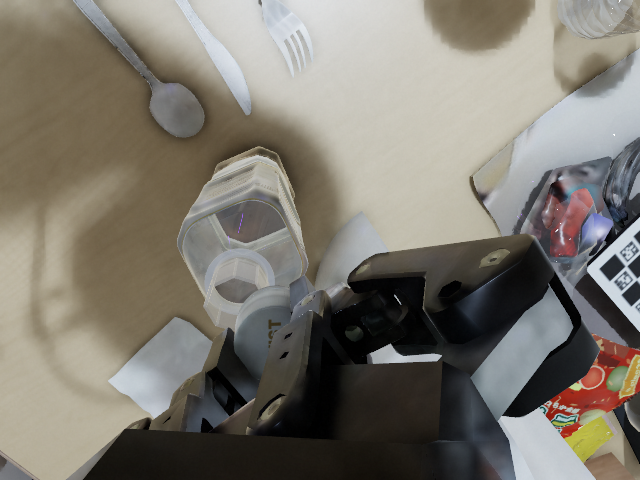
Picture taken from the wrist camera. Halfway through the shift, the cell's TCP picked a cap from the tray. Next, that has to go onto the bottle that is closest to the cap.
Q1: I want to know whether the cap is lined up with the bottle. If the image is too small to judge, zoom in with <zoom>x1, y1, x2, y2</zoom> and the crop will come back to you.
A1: <zoom>180, 250, 390, 460</zoom>
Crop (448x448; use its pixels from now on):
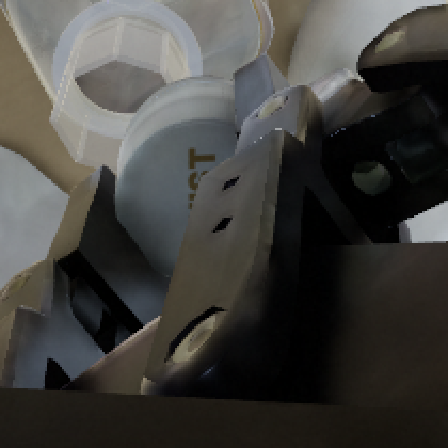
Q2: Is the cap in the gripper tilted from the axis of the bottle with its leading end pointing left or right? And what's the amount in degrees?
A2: 1.0 deg right
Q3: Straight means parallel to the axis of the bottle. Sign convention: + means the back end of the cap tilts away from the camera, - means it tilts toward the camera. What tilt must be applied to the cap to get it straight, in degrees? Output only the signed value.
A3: +11.0
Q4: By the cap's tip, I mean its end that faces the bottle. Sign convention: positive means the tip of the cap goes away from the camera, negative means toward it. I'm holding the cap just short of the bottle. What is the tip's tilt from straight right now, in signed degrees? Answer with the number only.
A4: 11.0
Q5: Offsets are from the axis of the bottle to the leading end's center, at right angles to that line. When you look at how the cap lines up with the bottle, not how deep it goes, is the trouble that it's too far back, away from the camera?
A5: Yes
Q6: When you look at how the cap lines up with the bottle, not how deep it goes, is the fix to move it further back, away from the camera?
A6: No
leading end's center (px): (202,157)
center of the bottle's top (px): (120,116)
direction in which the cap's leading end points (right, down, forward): [-0.10, -0.16, 0.98]
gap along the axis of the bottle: 6 mm
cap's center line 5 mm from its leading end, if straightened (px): (202,171)
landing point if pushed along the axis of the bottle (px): (201,141)
